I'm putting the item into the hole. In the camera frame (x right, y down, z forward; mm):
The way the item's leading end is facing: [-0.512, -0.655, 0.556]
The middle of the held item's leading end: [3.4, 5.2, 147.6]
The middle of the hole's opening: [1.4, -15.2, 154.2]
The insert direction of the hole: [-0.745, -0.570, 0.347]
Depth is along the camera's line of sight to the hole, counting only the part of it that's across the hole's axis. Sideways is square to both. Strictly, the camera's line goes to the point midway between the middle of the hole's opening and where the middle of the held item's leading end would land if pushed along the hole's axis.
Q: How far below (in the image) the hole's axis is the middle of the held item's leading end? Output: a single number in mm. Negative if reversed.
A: 14.9

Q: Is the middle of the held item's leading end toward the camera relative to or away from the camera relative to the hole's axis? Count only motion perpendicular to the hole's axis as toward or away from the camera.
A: Toward

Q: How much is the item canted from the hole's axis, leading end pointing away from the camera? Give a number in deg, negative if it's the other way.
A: 15

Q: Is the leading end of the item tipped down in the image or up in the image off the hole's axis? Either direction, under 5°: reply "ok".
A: Up
